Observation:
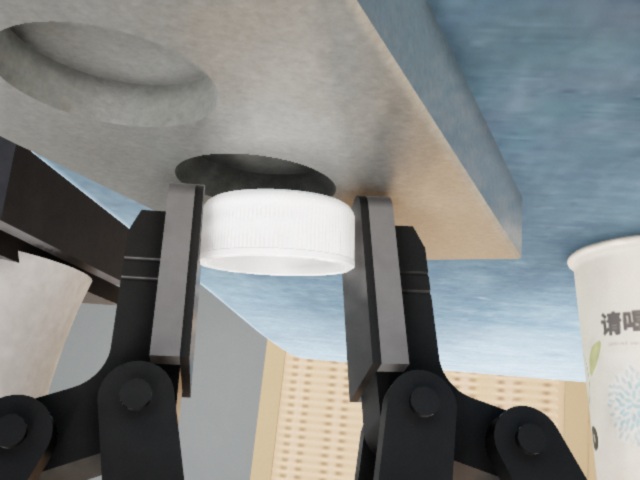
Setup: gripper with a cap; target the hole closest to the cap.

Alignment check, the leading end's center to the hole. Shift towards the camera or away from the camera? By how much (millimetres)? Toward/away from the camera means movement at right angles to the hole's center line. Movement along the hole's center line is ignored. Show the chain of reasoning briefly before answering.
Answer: Leading end at (279, 203), hole at (256, 183)
Gap along the axis ≈ 3.3 mm
Pushed straight in, it lands at (280, 188)
Its miss has a component of 2.9 px away from the camera
Scale that way ≈ 1.47 px/mm
Offset = 2.9 / 1.47 = 2.0 mm
Answer: 2.0 mm towards
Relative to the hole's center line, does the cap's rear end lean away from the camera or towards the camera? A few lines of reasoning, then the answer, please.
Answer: If it were straight, the cap would be seen about 74° from end-on
It's seen about 78° from end-on
Its rear end leans 78 - 74 = 4° away from the camera, so its leading end points towards the camera
Answer: Away
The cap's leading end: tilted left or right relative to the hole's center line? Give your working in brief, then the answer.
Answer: Leading end at (279, 203)
10 mm back along its center line: (277, 251)
If it were straight, that would be at (274, 250)
The difference has a component of 3.0 px right
At about 4.87 px/mm, that's 3.0 / 4.87 = 0.6 mm
Its rear end leans asin(0.6 / 10) = 3° that way, so its leading end points left
Answer: Left
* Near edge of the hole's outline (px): (257, 155)
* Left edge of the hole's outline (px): (175, 173)
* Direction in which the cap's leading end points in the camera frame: [0.03, -0.99, 0.17]
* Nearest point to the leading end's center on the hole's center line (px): (254, 198)
